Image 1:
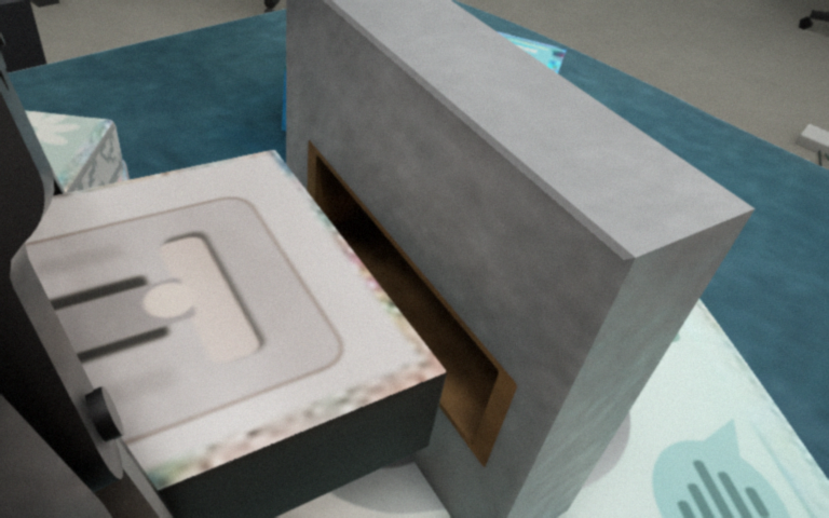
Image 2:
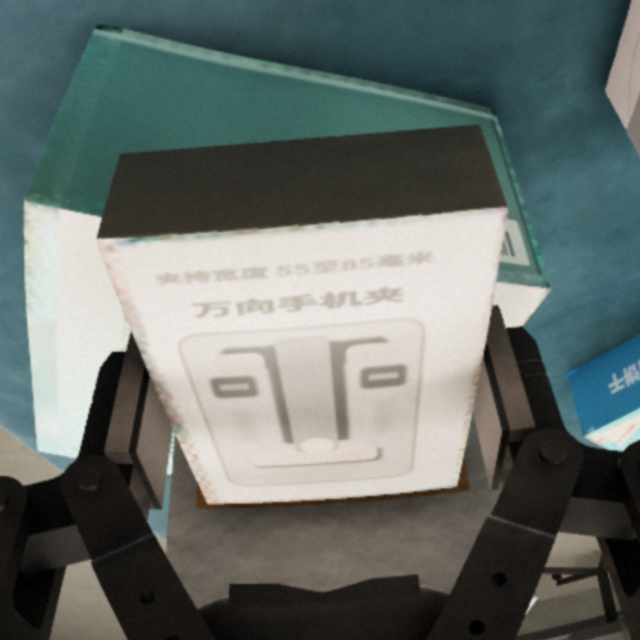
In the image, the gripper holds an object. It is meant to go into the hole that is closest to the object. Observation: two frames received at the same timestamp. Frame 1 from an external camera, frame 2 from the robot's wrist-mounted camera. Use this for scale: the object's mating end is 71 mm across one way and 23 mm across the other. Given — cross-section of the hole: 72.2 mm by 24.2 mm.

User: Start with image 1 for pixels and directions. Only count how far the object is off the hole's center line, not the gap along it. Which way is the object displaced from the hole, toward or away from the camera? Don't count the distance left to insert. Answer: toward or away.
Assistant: toward
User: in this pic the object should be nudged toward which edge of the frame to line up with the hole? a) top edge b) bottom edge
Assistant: b
